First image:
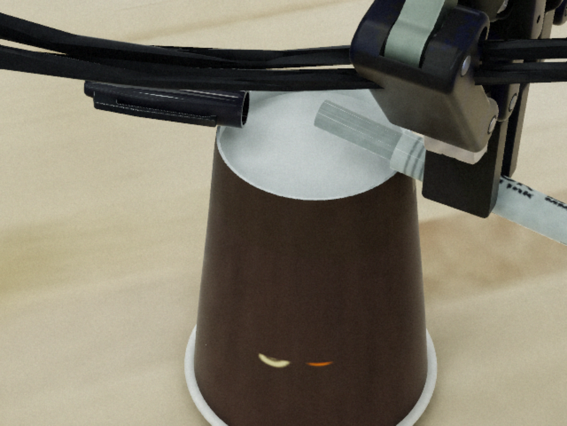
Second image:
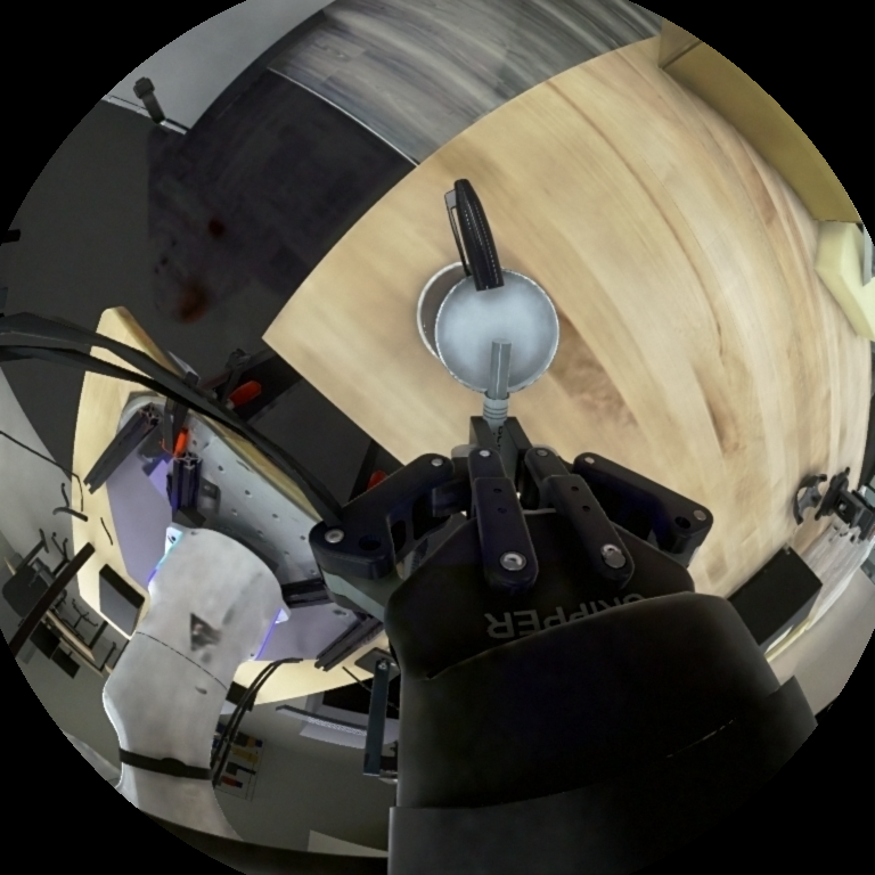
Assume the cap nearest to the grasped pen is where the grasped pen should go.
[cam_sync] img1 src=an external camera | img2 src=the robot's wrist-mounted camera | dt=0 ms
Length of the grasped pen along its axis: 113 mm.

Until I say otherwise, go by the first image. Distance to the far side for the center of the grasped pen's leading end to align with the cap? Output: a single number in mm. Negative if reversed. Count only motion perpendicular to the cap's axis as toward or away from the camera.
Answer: 2.7

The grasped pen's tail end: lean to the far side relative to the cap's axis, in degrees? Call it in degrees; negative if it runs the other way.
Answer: -7

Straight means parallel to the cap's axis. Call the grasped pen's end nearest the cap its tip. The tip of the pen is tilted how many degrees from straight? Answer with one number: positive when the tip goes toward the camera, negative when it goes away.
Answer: -7°

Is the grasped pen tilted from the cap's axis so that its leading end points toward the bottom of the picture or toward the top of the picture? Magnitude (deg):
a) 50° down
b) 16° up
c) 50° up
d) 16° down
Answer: b

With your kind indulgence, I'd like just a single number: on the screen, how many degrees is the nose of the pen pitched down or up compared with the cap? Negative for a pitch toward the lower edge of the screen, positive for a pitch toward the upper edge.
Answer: +16°

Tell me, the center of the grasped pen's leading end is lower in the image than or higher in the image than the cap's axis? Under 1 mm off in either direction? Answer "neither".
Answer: higher

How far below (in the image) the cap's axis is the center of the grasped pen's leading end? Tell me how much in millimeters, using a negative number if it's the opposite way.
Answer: -1.9
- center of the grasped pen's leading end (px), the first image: [320, 113]
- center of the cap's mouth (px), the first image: [245, 108]
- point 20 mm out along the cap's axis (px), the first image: [309, 117]
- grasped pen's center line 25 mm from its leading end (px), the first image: [394, 146]
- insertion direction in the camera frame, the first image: [-0.98, -0.15, 0.14]
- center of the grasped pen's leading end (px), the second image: [502, 340]
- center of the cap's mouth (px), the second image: [490, 288]
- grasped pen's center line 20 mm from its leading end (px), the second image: [498, 381]
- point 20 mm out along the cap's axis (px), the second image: [500, 331]
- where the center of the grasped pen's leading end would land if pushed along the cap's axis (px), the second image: [490, 288]
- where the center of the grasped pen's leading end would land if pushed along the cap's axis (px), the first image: [245, 102]

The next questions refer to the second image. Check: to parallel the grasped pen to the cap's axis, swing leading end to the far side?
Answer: yes

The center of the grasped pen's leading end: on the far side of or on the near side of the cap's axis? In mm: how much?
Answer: near side, 3.3 mm
